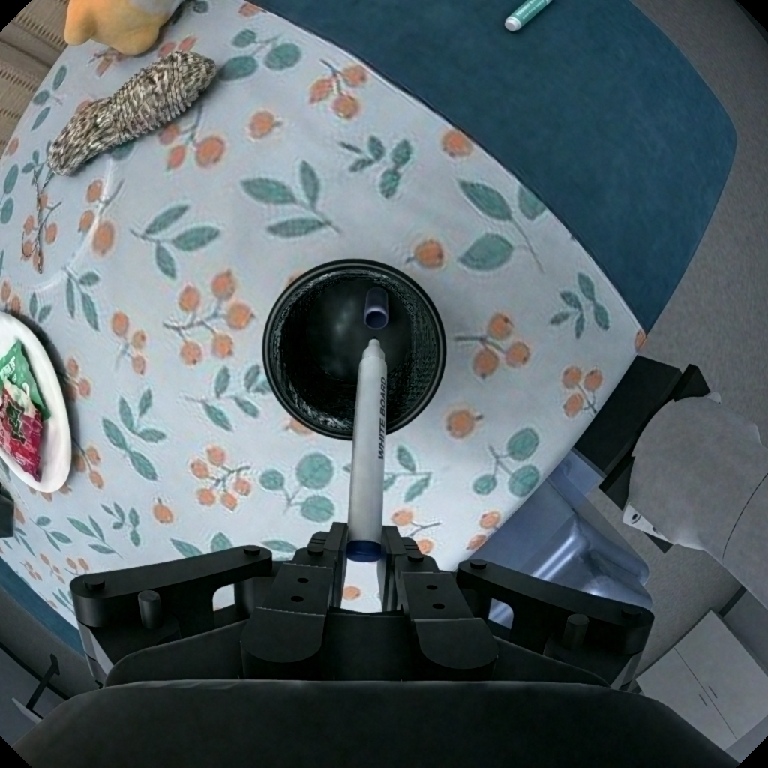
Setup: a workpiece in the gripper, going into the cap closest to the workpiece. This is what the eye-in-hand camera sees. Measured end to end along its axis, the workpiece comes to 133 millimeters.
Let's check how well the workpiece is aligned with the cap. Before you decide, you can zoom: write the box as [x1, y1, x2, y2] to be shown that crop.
[320, 290, 420, 390]
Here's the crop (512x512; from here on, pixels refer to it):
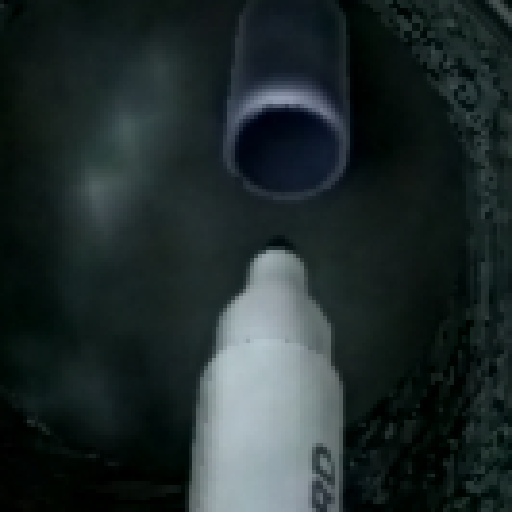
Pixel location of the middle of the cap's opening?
(286,152)
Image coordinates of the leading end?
(279,239)
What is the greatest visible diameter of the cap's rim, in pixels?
106 px
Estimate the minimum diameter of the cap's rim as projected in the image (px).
84 px
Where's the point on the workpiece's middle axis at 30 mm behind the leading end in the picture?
(269,415)
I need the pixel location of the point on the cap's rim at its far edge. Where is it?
(284,194)
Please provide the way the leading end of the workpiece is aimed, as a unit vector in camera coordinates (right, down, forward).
[0.02, -0.72, 0.69]
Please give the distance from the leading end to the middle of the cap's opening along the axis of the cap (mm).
20 mm
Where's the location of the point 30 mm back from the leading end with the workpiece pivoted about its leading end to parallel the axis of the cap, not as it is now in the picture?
(270,417)
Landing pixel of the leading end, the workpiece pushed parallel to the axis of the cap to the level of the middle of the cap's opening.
(284,141)
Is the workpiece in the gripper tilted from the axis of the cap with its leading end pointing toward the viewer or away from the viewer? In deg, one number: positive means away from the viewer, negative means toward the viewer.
0
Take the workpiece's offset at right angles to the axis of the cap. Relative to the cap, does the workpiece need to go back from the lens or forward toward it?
Back from the lens, 2 mm.
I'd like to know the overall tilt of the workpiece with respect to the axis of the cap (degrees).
0°
